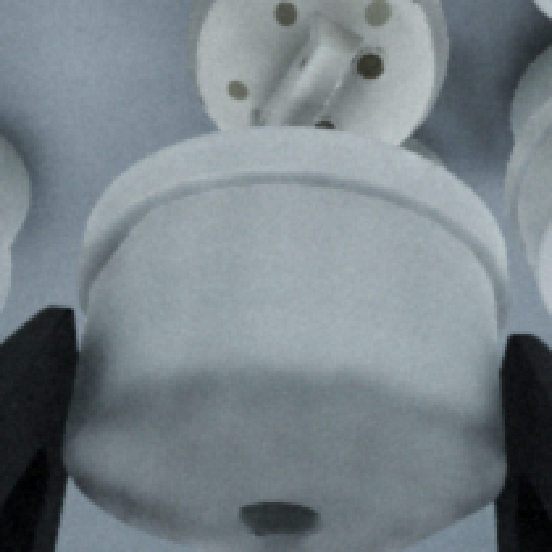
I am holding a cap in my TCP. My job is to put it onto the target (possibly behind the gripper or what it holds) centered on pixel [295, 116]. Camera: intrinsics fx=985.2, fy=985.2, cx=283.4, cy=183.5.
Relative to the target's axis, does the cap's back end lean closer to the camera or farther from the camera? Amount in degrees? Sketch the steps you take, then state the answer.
If it were straight, the cap would be seen about 36° from end-on
It's seen about 54° from end-on
Its back end leans 54 - 36 = 18° farther from the camera, so its leading end points closer to the camera
Answer: 18° farther

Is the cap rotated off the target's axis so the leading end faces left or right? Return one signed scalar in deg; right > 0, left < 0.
-3

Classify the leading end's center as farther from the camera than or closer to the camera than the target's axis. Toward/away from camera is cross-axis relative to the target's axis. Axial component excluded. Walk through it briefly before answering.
Leading end at (293, 270), target at (295, 116)
Gap along the axis ≈ 45.3 mm
Pushed straight on, it lands at (311, 106)
Its miss has a component of 11.8 px closer to the camera
Scale that way ≈ 5.56 px/mm
Offset = 11.8 / 5.56 = 2.1 mm
Answer: closer

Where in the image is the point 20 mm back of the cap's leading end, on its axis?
(284, 420)

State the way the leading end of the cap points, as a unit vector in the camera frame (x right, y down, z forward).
[0.05, -0.75, 0.66]

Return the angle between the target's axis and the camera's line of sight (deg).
27

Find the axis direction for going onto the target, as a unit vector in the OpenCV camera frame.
[0.07, -0.51, 0.86]
